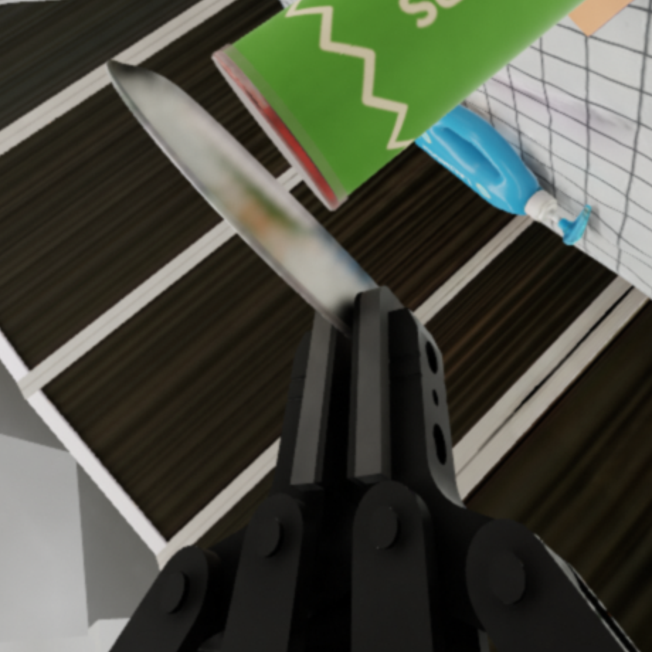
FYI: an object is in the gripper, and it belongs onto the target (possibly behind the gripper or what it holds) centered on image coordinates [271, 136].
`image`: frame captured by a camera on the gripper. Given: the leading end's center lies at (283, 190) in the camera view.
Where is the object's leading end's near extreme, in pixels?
(287, 204)
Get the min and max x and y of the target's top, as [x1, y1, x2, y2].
[210, 55, 332, 212]
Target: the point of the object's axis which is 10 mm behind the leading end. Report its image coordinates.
(263, 211)
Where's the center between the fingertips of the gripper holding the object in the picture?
(367, 339)
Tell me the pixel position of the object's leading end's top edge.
(169, 76)
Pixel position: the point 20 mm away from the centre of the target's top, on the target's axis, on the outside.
(224, 171)
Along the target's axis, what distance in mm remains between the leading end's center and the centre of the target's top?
8.4 mm
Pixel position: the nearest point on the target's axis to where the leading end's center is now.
(252, 151)
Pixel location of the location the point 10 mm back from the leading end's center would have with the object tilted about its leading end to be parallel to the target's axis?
(261, 208)
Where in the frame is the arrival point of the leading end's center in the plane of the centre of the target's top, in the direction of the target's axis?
(302, 176)
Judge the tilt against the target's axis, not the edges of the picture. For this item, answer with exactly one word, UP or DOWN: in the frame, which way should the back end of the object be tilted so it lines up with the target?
UP
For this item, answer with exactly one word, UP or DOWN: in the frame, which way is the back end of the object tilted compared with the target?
DOWN
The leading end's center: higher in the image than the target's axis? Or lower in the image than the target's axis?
lower
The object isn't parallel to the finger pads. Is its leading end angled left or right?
right
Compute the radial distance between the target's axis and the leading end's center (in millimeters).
18.5 mm
